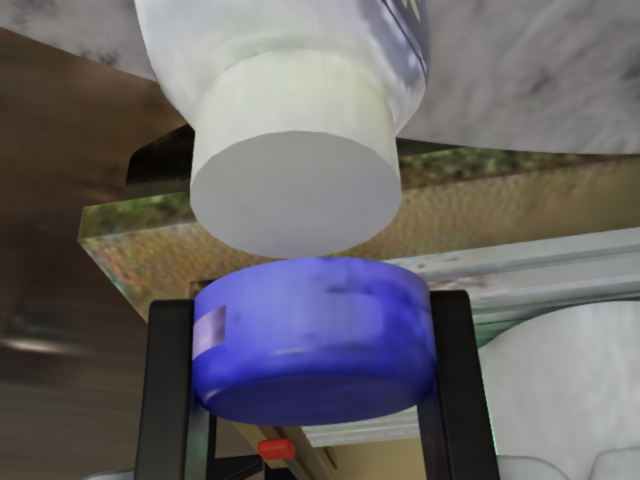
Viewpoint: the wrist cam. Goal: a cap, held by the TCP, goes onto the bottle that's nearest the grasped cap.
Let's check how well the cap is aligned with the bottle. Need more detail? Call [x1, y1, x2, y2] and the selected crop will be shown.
[40, 90, 430, 480]
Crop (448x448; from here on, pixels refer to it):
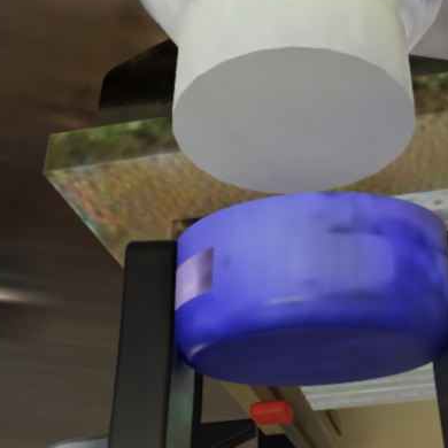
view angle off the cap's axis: 69 deg
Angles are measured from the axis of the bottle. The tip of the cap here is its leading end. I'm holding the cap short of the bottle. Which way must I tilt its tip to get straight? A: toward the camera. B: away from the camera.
B
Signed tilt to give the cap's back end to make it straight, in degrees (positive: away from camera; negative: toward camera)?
-8°
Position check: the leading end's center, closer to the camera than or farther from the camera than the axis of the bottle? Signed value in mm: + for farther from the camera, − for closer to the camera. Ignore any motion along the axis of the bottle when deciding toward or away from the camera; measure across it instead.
8.4
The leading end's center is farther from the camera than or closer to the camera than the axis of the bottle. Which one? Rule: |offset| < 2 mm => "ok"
farther
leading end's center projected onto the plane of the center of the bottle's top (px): (309, 161)
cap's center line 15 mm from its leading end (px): (317, 344)
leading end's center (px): (312, 244)
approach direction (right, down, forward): [-0.04, -0.83, 0.56]
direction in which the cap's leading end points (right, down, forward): [-0.05, -0.89, 0.45]
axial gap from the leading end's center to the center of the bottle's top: 15.0 mm
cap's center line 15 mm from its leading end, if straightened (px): (316, 339)
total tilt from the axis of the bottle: 8 deg
